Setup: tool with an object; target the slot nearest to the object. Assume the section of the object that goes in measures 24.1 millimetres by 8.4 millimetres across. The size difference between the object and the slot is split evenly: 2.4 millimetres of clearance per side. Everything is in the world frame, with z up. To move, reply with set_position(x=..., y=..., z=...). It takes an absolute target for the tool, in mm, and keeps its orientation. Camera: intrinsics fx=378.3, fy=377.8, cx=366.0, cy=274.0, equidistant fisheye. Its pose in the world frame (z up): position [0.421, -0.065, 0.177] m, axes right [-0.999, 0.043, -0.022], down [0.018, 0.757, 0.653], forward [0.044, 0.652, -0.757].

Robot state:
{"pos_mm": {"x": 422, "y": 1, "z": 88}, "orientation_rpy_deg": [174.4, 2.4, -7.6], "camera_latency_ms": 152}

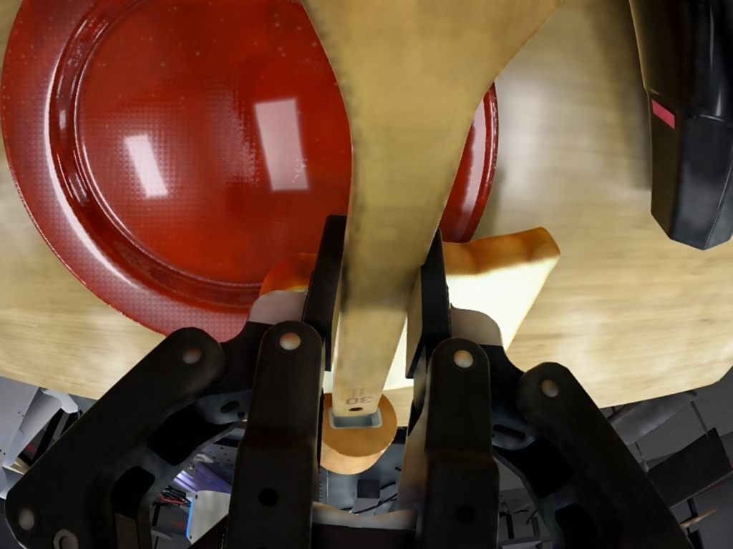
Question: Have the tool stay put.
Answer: set_position(x=422, y=1, z=88)
